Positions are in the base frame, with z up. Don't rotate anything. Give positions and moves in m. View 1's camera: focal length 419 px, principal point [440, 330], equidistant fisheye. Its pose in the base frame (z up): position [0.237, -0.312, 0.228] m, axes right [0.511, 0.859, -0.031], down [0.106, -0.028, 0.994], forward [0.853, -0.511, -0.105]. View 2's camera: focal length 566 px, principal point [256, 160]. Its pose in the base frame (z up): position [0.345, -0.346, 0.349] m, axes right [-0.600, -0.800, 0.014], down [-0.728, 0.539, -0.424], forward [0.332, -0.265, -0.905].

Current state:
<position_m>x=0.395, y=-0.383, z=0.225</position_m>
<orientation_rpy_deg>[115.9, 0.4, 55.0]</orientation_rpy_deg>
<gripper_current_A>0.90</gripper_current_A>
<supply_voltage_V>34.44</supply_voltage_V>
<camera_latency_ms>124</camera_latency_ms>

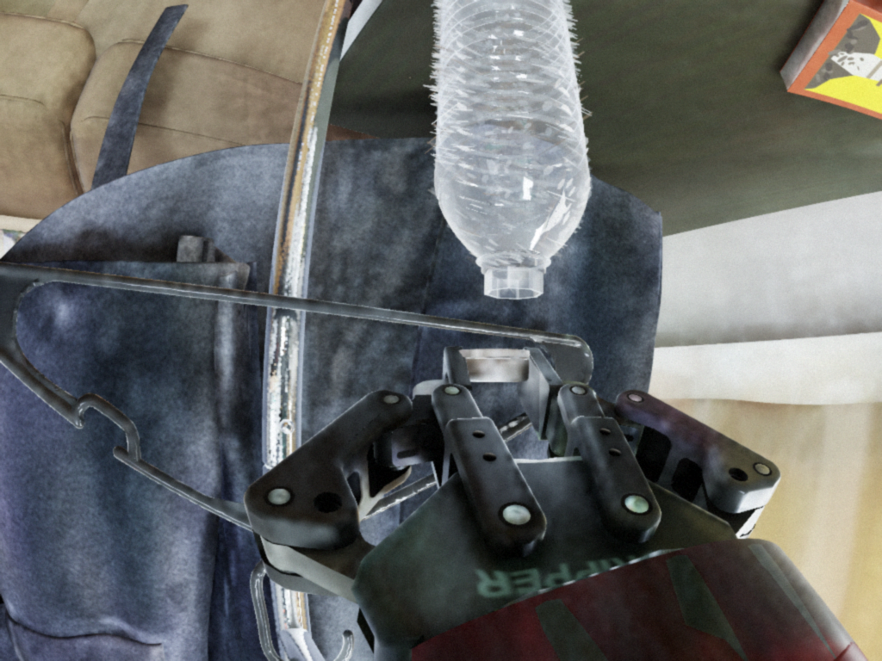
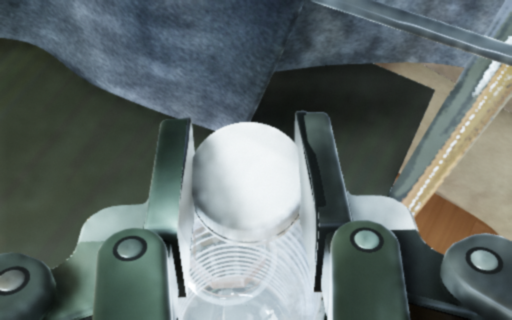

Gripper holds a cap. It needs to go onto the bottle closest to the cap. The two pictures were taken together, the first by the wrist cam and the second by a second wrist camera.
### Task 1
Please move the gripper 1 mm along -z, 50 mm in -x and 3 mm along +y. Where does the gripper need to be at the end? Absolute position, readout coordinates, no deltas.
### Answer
x=0.345, y=-0.380, z=0.224
